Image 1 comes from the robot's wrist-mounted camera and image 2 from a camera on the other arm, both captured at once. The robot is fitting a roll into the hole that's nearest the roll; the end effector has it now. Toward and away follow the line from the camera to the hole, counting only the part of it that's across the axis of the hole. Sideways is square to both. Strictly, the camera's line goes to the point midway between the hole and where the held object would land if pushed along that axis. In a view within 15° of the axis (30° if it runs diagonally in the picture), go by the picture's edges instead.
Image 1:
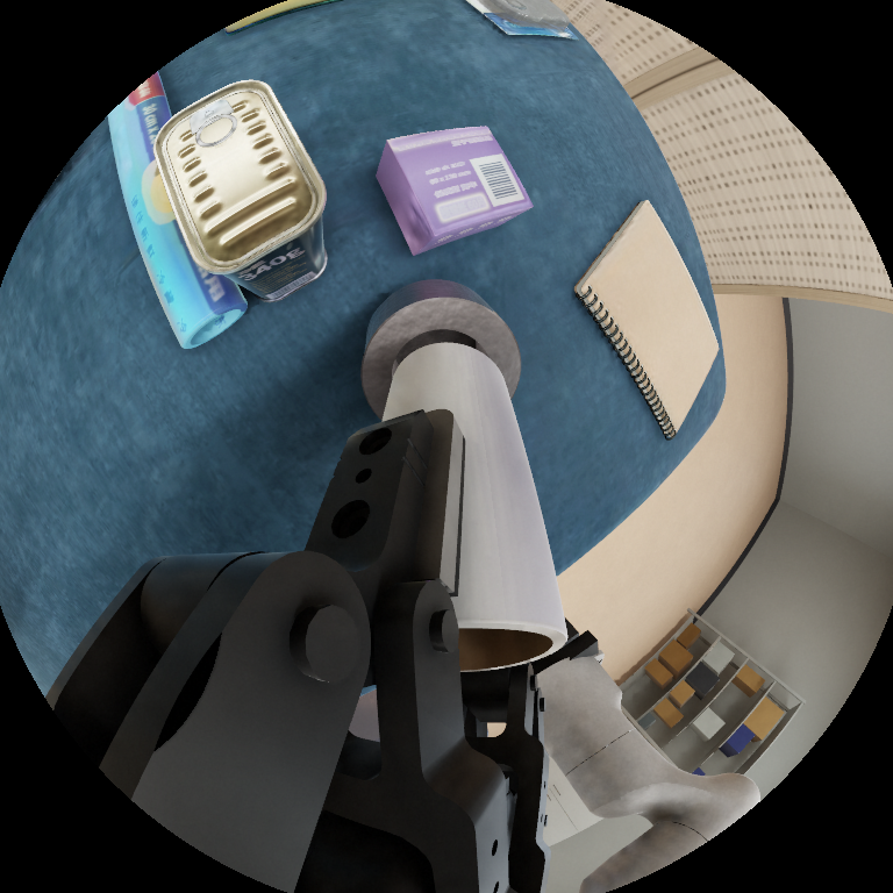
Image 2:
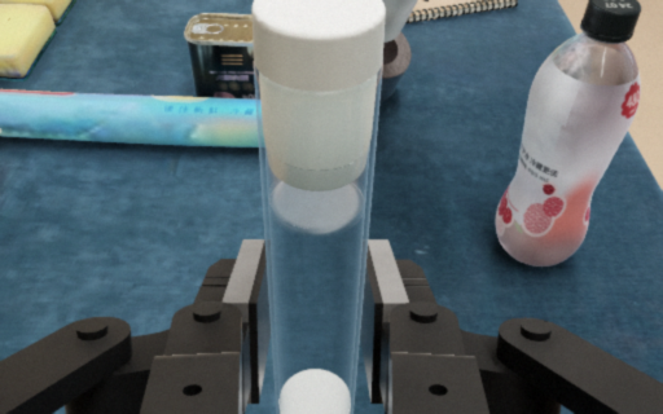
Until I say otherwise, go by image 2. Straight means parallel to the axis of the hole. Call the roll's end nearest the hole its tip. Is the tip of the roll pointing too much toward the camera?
No
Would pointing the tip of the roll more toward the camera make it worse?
No
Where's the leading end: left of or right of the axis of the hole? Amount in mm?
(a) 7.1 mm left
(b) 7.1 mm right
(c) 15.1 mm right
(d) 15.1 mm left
a
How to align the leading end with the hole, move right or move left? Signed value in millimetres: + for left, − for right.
-7.1
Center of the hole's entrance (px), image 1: (443, 377)
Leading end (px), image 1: (449, 396)
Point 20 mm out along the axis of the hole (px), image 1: (449, 398)
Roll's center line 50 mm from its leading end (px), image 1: (452, 492)
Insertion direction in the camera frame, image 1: [-0.13, -0.64, 0.76]
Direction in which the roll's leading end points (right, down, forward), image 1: [-0.01, -0.66, 0.75]
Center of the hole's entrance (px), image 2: (374, 45)
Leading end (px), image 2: (377, 22)
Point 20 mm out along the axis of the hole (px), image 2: (381, 32)
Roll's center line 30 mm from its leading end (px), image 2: (387, 3)
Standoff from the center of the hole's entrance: 29.7 mm
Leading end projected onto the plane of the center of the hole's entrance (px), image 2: (367, 42)
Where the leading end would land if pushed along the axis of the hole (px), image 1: (440, 364)
